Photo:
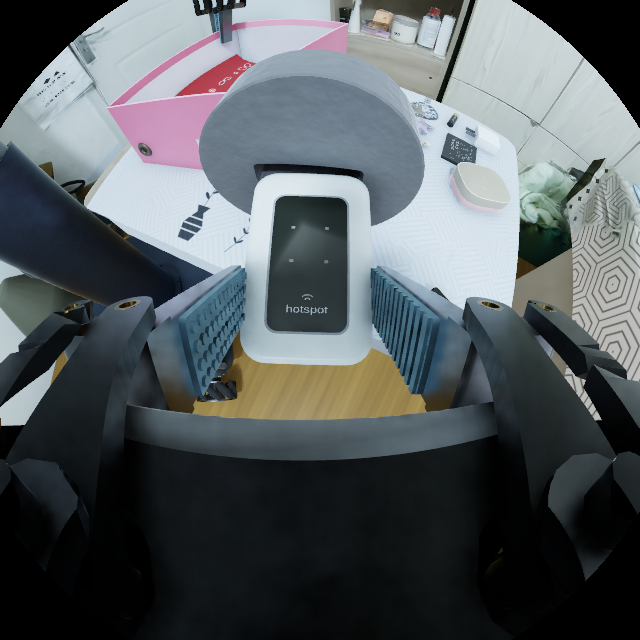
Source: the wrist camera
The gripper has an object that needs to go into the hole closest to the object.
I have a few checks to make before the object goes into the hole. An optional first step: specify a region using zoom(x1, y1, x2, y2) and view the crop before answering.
zoom(130, 70, 480, 420)
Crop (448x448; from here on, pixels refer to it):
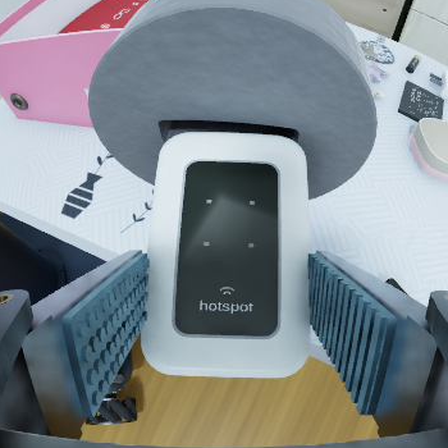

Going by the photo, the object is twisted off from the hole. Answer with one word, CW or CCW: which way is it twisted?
CW

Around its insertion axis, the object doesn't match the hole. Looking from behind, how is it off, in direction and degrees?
Clockwise by 3°

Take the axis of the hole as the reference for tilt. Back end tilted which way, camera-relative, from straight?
Away from the camera.

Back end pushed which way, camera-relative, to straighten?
Toward the camera.

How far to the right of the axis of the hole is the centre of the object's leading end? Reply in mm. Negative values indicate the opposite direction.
+3

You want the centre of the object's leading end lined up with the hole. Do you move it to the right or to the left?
left

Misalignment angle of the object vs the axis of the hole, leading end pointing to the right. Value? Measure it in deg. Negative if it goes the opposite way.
-6

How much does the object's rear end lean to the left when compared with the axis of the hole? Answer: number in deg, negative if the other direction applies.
-6
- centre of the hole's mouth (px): [227, 135]
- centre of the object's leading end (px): [233, 140]
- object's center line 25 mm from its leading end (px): [231, 192]
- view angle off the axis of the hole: 47°
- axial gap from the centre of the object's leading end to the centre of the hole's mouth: 3 mm
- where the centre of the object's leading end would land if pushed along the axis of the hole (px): [234, 135]
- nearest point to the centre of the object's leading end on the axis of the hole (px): [226, 139]
